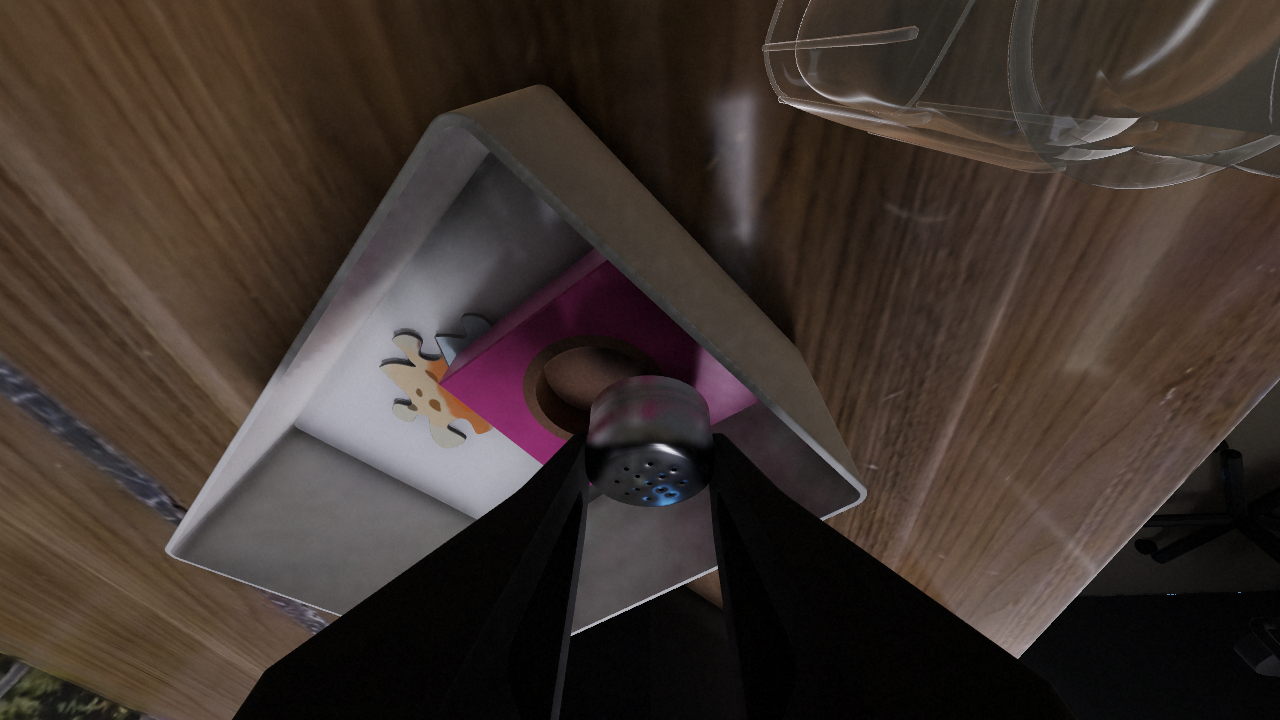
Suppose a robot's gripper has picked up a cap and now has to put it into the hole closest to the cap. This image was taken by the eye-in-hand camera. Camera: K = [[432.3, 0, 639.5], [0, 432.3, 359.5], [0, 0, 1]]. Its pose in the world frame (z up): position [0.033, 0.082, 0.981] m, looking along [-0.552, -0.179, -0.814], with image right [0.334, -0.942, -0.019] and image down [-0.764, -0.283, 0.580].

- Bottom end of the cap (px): (649, 416)
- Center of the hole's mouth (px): (596, 396)
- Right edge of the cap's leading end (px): (708, 420)
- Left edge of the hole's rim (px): (535, 391)
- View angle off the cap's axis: 51°
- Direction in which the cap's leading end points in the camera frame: [0.02, -0.68, 0.73]

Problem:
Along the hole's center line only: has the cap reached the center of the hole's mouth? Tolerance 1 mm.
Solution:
No
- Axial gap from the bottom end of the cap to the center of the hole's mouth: 11.5 mm
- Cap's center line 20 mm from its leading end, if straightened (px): (649, 472)
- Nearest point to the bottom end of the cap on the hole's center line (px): (592, 422)
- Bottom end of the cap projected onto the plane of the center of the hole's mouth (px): (649, 390)

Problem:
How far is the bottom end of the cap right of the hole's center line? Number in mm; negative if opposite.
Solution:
+16.2

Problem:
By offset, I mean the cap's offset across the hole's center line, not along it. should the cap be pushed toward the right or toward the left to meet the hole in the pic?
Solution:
toward the left

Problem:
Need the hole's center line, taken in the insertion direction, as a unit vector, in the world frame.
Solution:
[0.00, 0.00, -1.00]

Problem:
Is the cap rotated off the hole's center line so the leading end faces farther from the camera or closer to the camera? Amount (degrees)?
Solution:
Closer, 8°

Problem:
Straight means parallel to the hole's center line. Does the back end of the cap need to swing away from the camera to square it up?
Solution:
No

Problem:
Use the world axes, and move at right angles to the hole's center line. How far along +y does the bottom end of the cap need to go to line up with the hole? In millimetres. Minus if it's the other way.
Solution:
+14.7

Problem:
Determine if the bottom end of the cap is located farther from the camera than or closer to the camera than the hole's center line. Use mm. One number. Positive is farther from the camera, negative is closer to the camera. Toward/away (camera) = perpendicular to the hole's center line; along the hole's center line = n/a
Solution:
-4.0

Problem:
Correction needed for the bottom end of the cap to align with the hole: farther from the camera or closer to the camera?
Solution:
Farther

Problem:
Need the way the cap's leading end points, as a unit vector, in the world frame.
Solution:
[0.12, 0.05, -0.99]
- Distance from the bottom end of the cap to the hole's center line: 16.7 mm
